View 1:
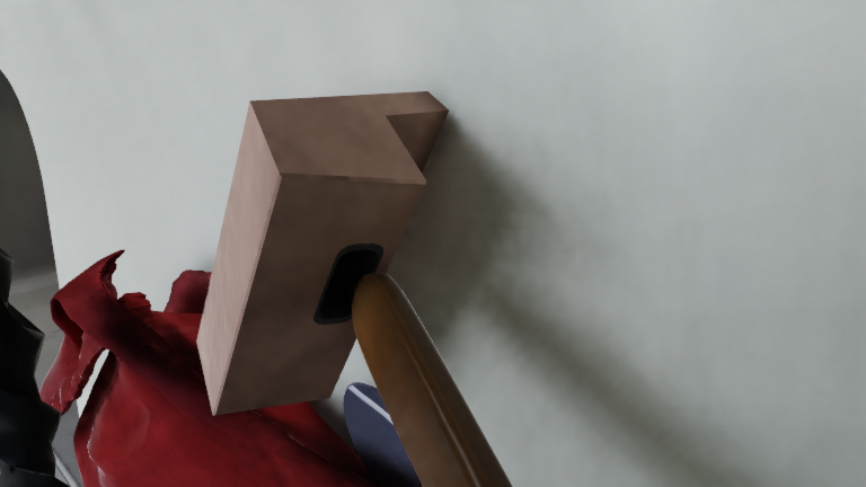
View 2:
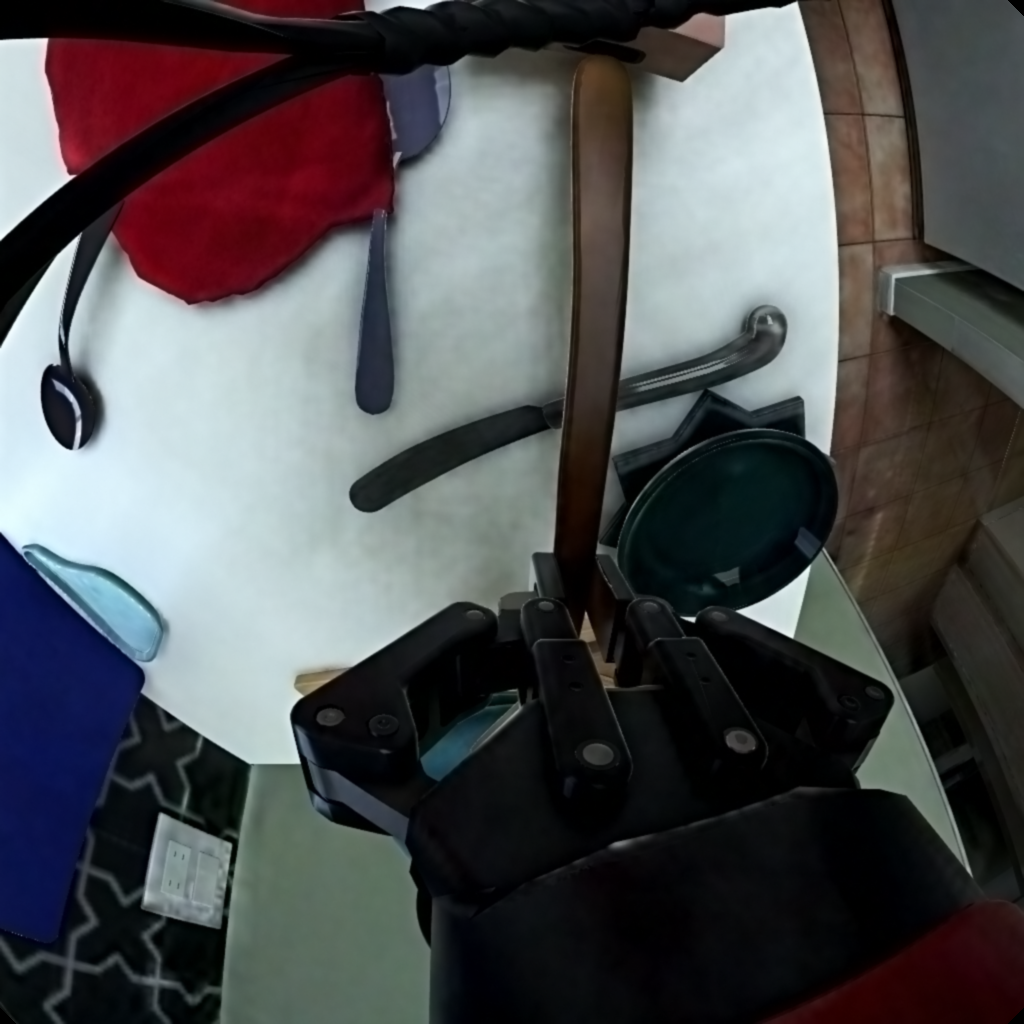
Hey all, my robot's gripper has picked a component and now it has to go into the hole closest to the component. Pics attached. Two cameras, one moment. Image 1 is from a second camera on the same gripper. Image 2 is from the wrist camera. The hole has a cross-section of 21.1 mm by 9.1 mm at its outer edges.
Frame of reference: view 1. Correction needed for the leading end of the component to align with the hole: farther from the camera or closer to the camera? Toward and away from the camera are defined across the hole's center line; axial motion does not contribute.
closer
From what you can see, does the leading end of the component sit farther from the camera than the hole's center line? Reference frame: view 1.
yes
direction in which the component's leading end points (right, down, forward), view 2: [0.05, -0.92, -0.39]
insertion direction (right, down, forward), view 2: [0.12, -0.91, -0.41]
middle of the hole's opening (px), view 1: (347, 285)
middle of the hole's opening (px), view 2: (604, 49)
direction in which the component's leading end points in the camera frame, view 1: [-0.40, -0.63, 0.67]
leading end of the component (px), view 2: (603, 56)
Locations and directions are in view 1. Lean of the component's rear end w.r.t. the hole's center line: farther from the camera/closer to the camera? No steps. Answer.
closer
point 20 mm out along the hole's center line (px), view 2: (598, 101)
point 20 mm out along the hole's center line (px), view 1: (379, 359)
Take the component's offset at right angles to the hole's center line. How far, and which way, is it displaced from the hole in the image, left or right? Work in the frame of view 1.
3.3 mm right
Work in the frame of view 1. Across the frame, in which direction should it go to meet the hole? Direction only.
left
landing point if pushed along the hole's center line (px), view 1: (363, 282)
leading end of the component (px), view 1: (364, 286)
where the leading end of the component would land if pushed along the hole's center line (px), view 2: (603, 54)
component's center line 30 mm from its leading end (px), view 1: (417, 395)
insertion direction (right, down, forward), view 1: [-0.40, -0.68, 0.61]
